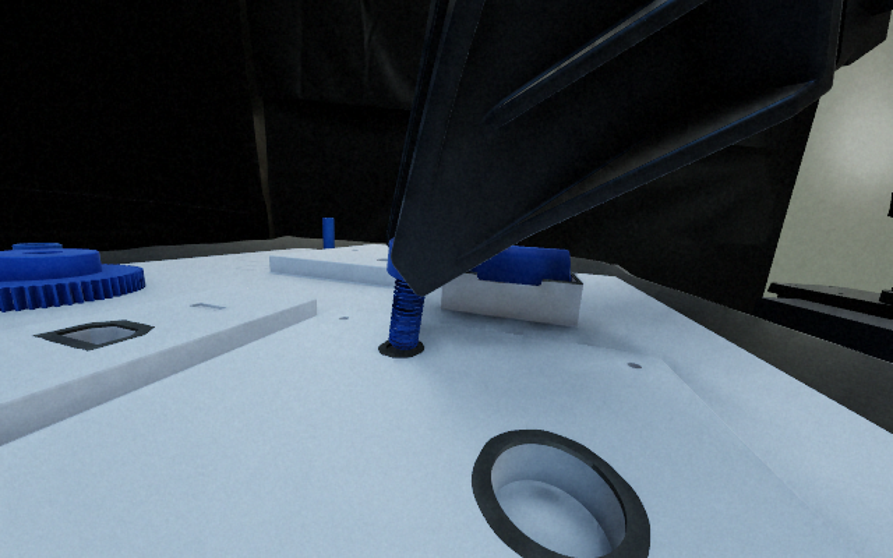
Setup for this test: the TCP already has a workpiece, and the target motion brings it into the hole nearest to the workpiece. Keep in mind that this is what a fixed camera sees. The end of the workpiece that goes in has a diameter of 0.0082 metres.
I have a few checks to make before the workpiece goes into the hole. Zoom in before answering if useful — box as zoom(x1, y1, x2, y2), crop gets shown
zoom(320, 260, 460, 400)
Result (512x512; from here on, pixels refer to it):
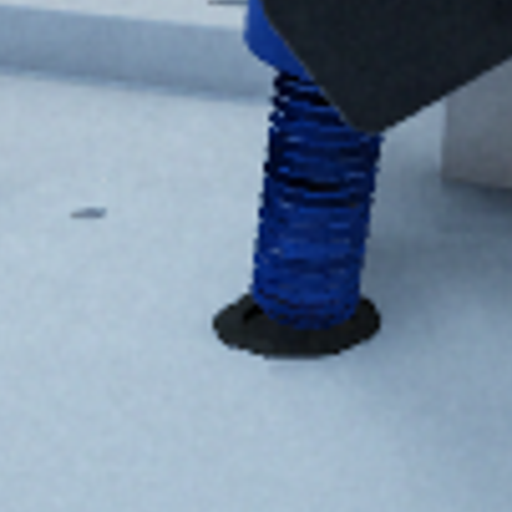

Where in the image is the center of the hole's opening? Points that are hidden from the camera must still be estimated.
(299, 319)

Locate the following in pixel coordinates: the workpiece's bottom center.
(303, 298)

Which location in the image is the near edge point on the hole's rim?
(298, 346)

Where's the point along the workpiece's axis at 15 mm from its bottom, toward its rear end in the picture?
(327, 120)

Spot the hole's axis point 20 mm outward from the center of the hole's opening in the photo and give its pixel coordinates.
(305, 64)

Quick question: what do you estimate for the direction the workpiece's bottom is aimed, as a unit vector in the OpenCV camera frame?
[-0.16, 0.93, 0.34]

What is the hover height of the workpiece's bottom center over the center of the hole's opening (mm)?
2 mm

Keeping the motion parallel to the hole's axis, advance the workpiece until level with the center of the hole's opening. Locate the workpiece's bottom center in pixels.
(303, 318)

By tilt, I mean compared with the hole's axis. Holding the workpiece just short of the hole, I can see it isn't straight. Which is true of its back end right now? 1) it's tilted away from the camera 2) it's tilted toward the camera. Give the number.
2

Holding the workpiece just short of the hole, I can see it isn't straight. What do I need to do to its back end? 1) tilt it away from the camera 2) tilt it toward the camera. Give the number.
1

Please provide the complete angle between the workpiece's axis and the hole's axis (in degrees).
11°
